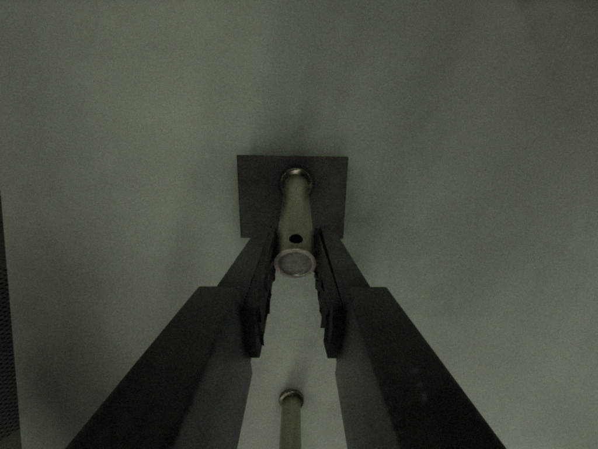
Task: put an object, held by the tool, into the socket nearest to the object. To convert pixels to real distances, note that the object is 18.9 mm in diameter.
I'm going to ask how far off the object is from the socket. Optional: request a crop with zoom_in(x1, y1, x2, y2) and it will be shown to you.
zoom_in(180, 40, 420, 280)
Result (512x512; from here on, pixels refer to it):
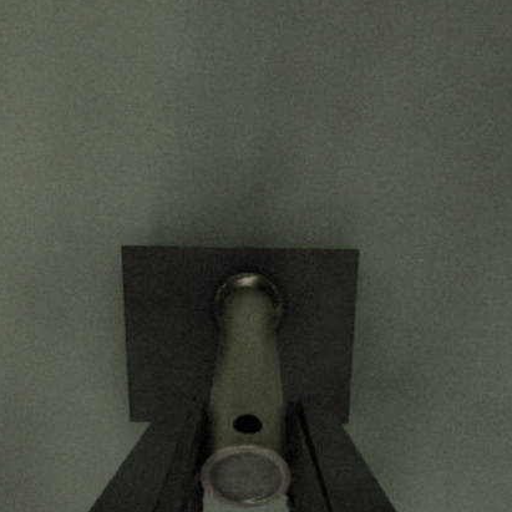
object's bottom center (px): (248, 305)
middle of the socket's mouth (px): (248, 306)
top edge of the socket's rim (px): (248, 271)
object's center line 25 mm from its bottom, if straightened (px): (247, 302)
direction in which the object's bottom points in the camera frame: [-0.01, -0.59, 0.81]
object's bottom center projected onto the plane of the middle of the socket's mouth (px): (248, 307)
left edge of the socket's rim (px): (214, 306)
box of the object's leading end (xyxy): [214, 272, 281, 336]
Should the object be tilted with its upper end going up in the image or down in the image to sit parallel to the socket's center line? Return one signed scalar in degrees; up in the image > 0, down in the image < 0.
25
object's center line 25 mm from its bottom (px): (247, 350)
